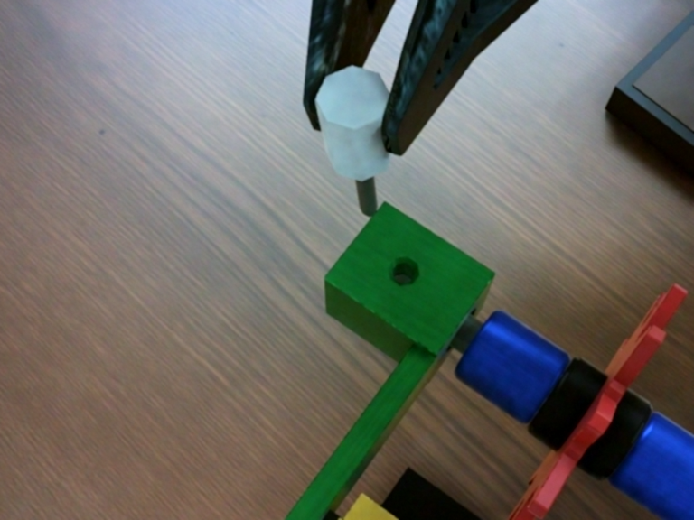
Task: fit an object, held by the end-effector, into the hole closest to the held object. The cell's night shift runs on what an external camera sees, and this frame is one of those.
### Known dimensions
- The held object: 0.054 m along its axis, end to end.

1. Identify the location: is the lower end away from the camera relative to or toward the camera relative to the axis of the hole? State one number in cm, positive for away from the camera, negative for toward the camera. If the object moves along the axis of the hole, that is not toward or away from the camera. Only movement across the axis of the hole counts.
0.6
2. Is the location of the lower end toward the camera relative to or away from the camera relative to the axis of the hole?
Away
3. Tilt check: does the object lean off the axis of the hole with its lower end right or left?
Right
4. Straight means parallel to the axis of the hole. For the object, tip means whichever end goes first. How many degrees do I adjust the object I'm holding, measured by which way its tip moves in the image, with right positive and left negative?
-5°
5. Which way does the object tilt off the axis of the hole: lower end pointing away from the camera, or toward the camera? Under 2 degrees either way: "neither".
neither
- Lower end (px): (369, 214)
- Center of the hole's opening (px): (403, 271)
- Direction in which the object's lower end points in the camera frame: [0.08, 0.39, 0.92]
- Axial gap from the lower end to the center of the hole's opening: 2.0 cm
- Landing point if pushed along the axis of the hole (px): (368, 245)
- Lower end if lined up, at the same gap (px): (407, 241)
